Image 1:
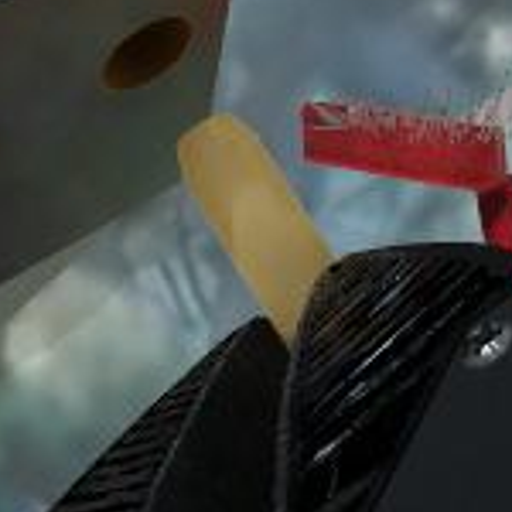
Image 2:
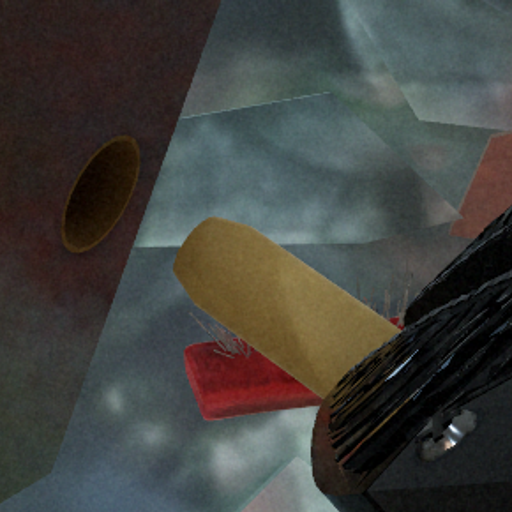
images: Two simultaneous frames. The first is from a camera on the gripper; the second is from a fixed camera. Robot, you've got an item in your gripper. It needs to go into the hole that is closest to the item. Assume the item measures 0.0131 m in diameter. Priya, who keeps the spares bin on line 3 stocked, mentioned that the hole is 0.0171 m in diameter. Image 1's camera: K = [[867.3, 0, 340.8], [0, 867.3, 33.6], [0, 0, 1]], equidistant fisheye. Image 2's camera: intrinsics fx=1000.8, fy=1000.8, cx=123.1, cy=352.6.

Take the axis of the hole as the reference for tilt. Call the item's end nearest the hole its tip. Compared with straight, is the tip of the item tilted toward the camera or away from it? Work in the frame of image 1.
The tip is tilted 3° toward the camera.
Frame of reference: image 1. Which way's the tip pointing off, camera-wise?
Toward the camera.
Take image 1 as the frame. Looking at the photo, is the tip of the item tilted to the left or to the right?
To the right.
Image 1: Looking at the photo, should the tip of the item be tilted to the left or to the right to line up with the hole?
To the left.
